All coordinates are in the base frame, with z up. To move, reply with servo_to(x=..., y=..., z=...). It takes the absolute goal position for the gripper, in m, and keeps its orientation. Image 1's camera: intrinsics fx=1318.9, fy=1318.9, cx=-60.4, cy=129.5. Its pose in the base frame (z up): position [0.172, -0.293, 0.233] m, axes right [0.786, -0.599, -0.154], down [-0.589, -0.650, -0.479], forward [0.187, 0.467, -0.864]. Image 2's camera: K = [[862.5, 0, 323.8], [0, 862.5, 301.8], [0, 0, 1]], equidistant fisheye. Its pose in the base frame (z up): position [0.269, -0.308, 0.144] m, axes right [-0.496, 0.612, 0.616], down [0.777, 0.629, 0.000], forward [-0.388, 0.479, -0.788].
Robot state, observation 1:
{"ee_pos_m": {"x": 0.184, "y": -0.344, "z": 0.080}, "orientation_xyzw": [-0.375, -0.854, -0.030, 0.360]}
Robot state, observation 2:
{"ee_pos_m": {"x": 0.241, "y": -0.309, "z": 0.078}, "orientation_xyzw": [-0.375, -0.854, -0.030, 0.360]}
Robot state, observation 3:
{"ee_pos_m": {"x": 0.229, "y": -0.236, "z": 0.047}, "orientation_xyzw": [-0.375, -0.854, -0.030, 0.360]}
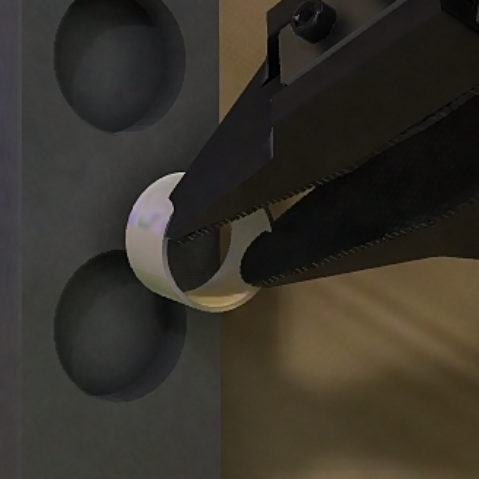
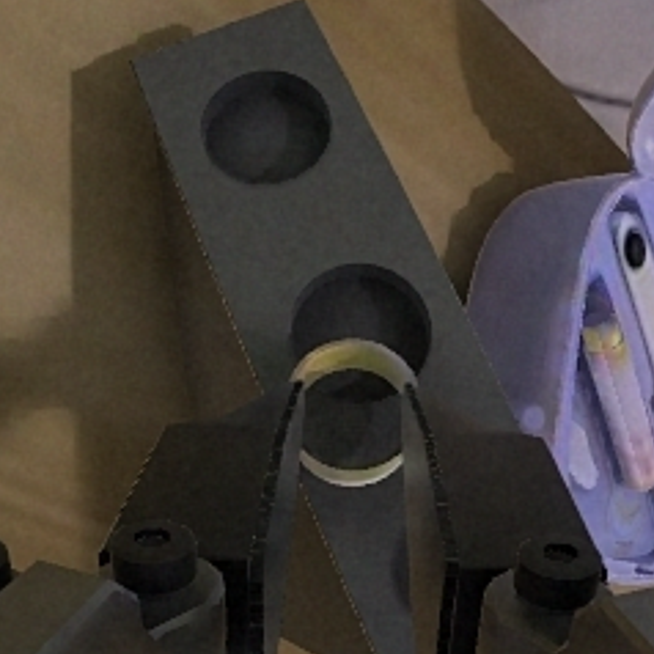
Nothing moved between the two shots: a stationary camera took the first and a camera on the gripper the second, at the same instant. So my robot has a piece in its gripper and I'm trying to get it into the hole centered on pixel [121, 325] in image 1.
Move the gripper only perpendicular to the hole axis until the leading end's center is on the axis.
servo_to(x=0.214, y=-0.242, z=0.044)

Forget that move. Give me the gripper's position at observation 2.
{"x": 0.241, "y": -0.309, "z": 0.078}
